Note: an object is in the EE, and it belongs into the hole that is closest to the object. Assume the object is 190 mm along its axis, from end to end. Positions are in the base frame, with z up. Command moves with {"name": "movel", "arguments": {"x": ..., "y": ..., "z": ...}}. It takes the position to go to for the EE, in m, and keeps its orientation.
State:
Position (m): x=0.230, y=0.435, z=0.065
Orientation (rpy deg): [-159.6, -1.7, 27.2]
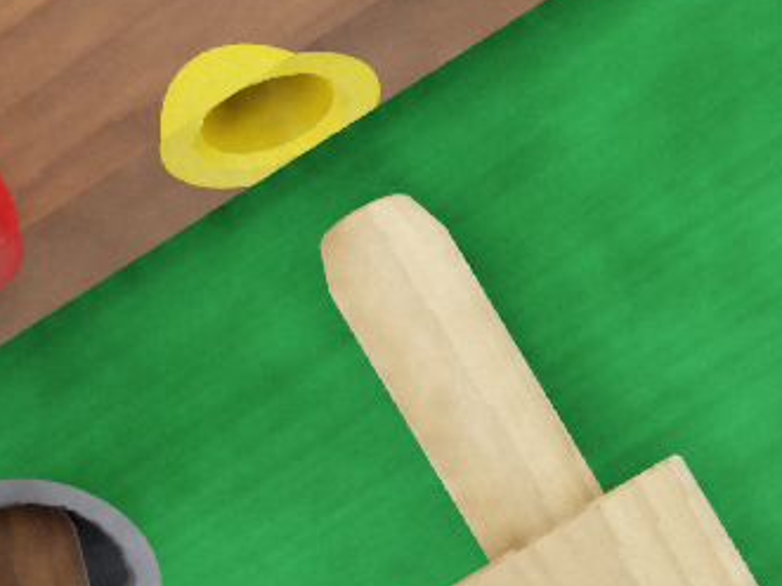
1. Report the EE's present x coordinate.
0.230
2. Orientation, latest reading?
[-159.6, -1.7, 27.2]
